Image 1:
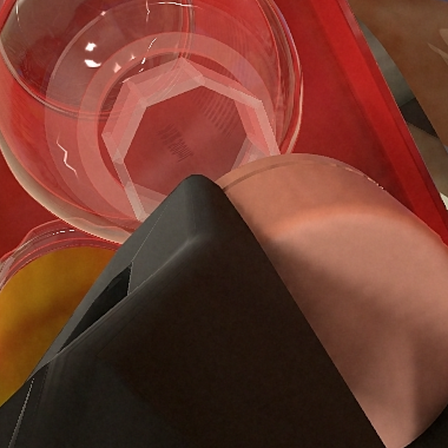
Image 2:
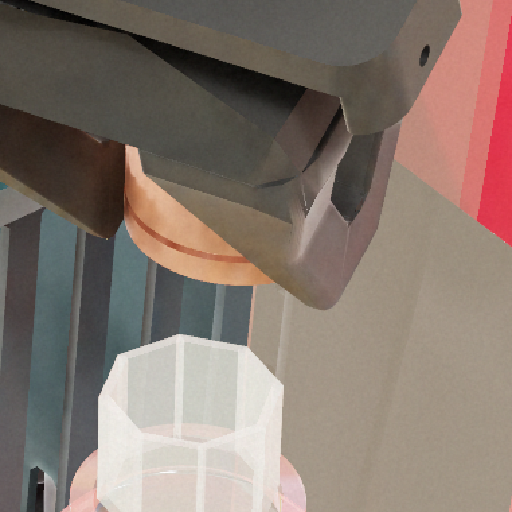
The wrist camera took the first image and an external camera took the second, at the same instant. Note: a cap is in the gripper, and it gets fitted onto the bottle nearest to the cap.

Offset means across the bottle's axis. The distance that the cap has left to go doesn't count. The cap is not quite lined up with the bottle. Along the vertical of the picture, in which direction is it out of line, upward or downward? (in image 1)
Downward
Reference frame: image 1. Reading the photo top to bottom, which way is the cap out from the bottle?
Toward the bottom
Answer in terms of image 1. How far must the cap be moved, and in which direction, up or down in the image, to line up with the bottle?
6.3 mm up
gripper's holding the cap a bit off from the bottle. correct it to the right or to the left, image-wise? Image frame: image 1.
to the left
